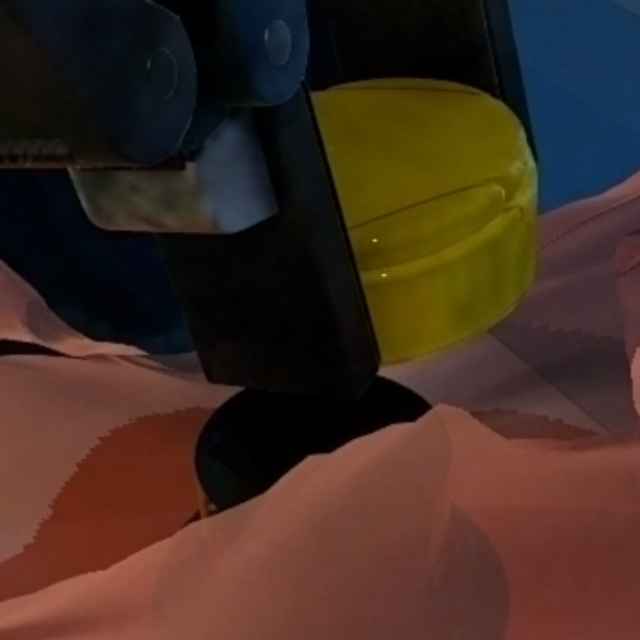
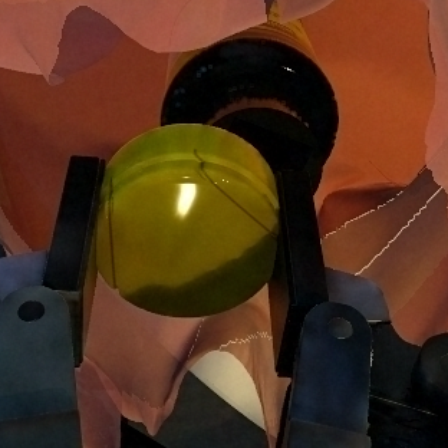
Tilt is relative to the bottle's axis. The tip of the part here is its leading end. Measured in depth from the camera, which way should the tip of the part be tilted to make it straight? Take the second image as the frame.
Away from the camera

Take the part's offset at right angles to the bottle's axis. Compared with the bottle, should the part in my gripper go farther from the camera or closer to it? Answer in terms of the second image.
It should go farther from the camera.

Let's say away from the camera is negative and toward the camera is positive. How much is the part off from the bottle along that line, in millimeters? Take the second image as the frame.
+1.6 mm

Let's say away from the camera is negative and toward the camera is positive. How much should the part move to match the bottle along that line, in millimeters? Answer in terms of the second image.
-1.6 mm

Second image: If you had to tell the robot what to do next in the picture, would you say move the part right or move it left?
I'd say move it right.
